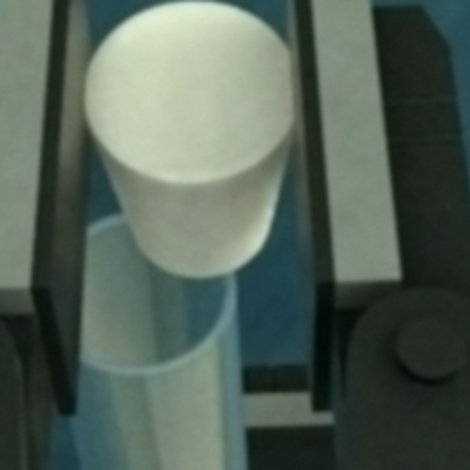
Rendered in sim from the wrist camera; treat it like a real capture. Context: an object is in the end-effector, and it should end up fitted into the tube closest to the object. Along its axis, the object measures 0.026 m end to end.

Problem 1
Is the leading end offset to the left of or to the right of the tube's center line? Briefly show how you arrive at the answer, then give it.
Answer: Leading end at [200, 217], tube at [138, 287]
Gap along the axis ≈ 5.2 mm
Pushed straight in, it lands at [202, 243]
Its miss has a component of 68.6 px to the right
Scale that way ≈ 9.12 px/mm
Offset = 68.6 / 9.12 = 7.5 mm
So: right
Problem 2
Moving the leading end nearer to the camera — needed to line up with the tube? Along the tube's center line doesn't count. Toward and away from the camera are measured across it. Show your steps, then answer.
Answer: Leading end at [200, 217], tube at [138, 287]
Gap along the axis ≈ 5.2 mm
Pushed straight in, it lands at [202, 243]
Its miss has a component of 36.1 px further from the camera
Scale that way ≈ 7.64 px/mm
Offset = 36.1 / 7.64 = 4.7 mm
So: yes
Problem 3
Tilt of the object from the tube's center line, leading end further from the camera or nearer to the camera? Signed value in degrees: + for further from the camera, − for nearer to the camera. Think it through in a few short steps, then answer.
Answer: If it were straight, the object would be seen about 35° from end-on
It's seen about 28° from end-on
Its back end leans 35 - 28 = 7° nearer to the camera, so its leading end points further from the camera
So: 7
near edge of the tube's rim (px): [146, 362]
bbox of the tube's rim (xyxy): [53, 217, 223, 362]
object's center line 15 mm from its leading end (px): [195, 146]
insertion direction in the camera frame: [0.08, 0.63, 0.77]
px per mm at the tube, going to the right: 9.2
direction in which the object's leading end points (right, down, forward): [0.06, 0.53, 0.84]
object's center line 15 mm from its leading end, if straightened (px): [192, 132]
